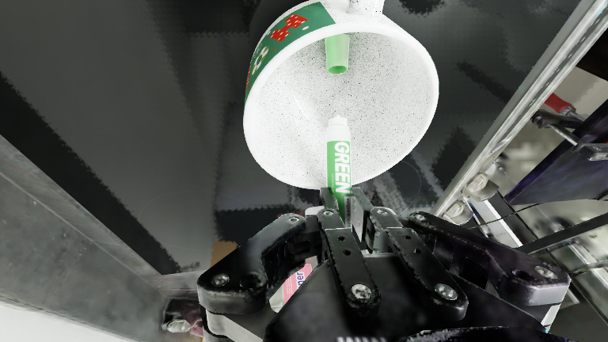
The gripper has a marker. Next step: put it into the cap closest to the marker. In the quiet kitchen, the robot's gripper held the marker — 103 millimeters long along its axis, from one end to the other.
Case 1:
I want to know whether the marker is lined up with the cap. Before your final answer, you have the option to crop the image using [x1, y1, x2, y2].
[270, 30, 450, 210]
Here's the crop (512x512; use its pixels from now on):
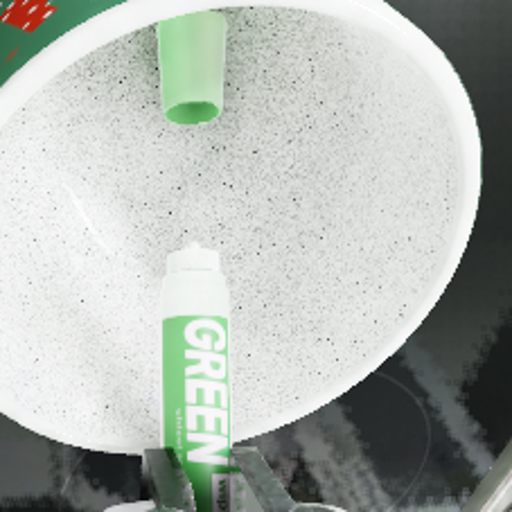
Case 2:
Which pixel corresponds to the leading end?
(192, 242)
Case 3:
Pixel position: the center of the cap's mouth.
(192, 113)
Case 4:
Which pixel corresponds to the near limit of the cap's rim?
(192, 101)
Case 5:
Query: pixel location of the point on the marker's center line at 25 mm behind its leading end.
(194, 336)
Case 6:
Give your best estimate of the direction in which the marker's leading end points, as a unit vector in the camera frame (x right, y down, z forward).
[0.00, -1.00, 0.08]
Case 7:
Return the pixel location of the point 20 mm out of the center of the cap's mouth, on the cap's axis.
(192, 187)
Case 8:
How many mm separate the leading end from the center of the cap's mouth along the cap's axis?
35.6 mm
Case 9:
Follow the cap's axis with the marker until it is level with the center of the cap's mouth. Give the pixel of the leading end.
(192, 105)
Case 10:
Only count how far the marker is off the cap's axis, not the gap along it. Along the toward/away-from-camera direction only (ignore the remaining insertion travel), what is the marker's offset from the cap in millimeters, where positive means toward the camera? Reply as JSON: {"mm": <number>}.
{"mm": 4.8}
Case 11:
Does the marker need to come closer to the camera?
No.
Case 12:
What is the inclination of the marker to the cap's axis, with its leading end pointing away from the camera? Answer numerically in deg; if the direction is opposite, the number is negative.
5
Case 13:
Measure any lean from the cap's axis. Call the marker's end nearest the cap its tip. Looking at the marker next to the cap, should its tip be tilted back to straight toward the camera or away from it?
Its tip should be tilted back toward the camera.
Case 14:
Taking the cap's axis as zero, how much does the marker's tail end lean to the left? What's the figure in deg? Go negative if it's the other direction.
-1
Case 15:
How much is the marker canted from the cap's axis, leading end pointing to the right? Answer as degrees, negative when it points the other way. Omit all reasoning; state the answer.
-1
